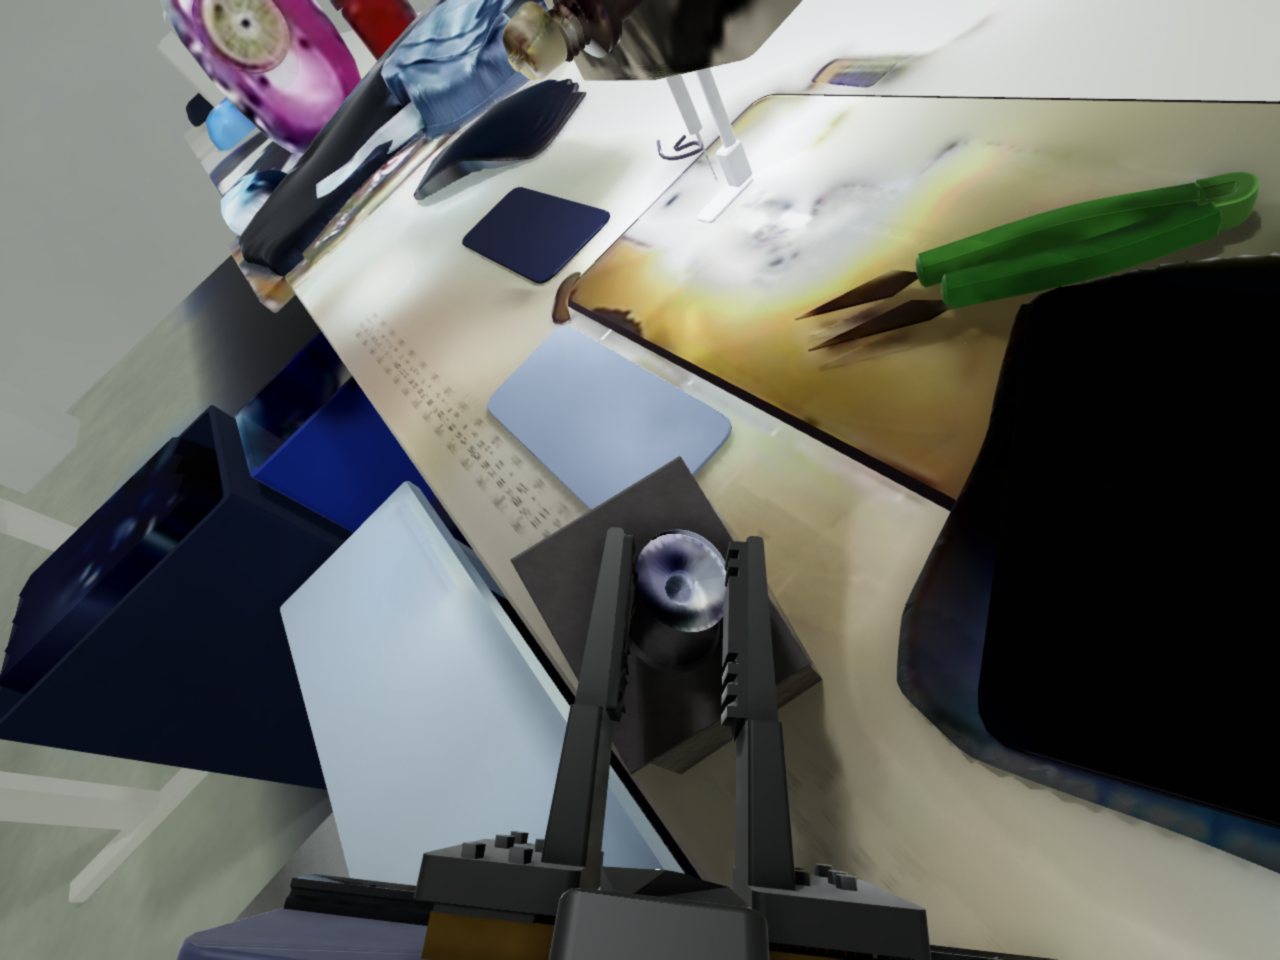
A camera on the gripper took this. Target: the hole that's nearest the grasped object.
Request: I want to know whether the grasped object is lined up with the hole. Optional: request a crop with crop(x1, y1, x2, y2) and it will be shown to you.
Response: crop(450, 360, 820, 730)
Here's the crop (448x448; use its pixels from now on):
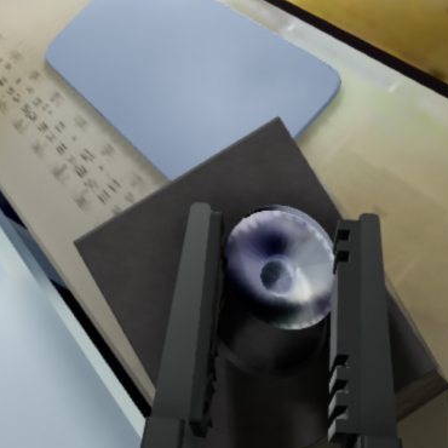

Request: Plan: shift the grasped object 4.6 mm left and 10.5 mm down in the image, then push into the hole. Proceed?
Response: Not yet. Tilt the grasped object's back end 14 degrees up in the image, pivoting on its leading end. Then make that move, and push it straight in.

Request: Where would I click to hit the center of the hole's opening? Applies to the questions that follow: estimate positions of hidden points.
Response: (263, 310)

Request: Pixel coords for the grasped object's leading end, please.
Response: (284, 261)

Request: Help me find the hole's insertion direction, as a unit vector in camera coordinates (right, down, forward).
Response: [0.08, 0.12, 0.99]

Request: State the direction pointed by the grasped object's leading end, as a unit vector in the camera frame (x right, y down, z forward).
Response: [0.10, -0.12, 0.99]

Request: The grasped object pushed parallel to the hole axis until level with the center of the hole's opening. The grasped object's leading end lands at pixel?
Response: (284, 260)

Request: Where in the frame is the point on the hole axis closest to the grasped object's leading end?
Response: (262, 312)
